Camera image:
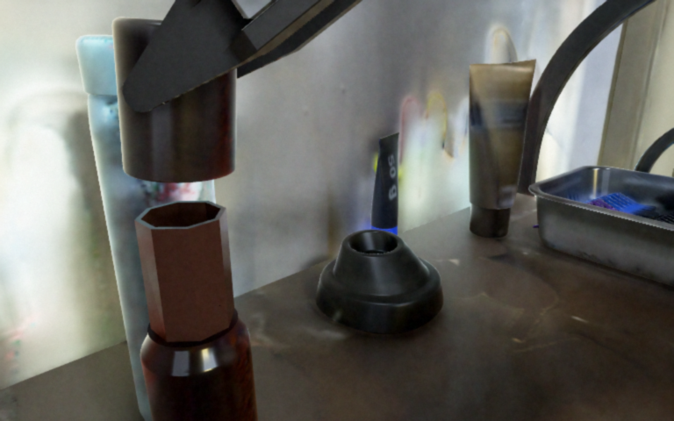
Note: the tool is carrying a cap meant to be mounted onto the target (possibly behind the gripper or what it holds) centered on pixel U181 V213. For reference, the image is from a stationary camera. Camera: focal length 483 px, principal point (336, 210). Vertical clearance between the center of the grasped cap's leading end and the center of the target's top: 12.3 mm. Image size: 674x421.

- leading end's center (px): (181, 167)
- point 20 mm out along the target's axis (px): (173, 141)
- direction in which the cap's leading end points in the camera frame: [-0.06, 0.94, 0.34]
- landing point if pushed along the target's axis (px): (186, 210)
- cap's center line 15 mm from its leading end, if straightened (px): (175, 112)
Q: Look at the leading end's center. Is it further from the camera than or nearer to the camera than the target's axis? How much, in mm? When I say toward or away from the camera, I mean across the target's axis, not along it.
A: further, 2.1 mm
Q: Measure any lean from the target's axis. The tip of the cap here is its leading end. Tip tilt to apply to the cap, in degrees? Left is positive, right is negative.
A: -3°
